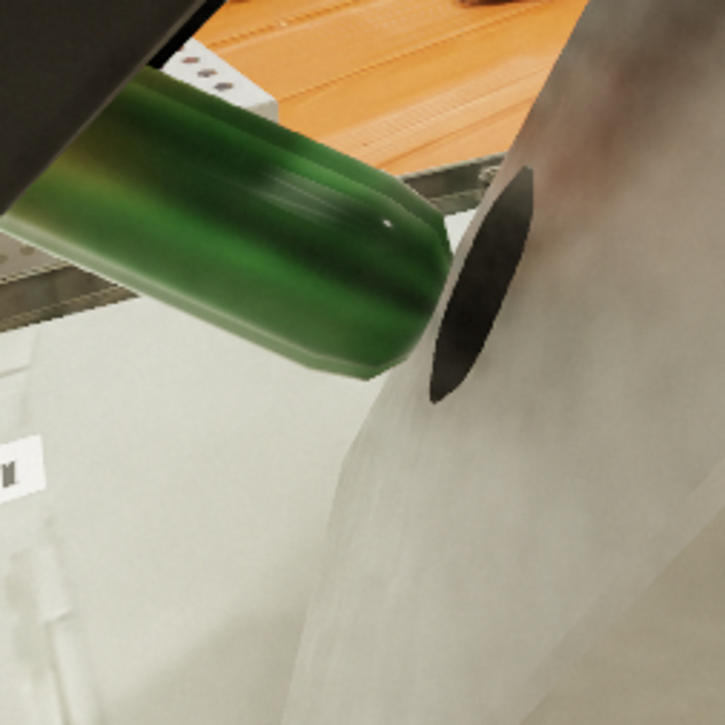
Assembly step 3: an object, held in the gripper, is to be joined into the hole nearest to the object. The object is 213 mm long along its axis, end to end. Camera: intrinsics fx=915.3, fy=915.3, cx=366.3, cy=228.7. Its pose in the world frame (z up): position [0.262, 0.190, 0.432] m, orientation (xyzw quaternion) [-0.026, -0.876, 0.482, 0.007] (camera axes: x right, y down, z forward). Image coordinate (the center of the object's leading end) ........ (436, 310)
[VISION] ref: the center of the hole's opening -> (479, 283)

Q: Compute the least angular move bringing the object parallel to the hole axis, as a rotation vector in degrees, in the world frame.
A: [-2, 0, 5]
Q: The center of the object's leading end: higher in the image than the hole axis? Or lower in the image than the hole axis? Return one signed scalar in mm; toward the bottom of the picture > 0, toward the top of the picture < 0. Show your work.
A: Leading end at (436, 310), hole at (479, 283)
Gap along the axis ≈ 2.3 mm
Pushed straight in, it lands at (459, 320)
Its miss has a component of 40.8 px toward the bottom of the picture
Scale that way ≈ 11.64 px/mm
Offset = 40.8 / 11.64 = 3.5 mm
Answer: +3.5
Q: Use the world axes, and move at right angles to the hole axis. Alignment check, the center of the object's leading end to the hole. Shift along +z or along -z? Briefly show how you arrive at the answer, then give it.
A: Move toward the bottom of the picture ≈ -3.5 mm, along [0.41, 0.50, -0.76]
Move to the far side ≈ -2.0 mm, along [0.04, -0.84, -0.54]
z: -3.5 × -0.76 + -2.0 × -0.54 = 3.7 mm
Answer: +z
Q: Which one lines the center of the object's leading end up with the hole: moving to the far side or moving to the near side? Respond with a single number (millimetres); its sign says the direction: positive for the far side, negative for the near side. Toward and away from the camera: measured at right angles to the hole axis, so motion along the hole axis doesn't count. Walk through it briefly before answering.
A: Leading end at (436, 310), hole at (479, 283)
Gap along the axis ≈ 2.3 mm
Pushed straight in, it lands at (459, 320)
Its miss has a component of 4.6 px to the far side
Scale that way ≈ 2.35 px/mm
Offset = 4.6 / 2.35 = 2.0 mm
Answer: -2.0
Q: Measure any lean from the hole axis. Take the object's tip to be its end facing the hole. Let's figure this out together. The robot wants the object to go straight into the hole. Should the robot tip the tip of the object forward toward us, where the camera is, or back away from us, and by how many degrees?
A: Back away from us, 5 degrees.
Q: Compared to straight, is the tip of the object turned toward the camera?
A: Yes
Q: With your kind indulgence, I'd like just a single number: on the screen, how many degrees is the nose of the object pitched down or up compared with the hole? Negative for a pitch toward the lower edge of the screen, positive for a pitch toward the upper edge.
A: -2°
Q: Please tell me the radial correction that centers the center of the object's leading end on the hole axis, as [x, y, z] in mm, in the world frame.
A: [-1.5, -0.1, 3.7]
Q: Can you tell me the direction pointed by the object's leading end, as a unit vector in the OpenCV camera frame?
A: [0.91, 0.41, -0.01]
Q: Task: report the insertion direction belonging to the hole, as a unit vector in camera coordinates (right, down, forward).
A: [0.93, 0.37, 0.07]
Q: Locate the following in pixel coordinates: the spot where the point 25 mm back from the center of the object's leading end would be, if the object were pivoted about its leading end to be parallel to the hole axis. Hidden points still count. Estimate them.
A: (165, 202)
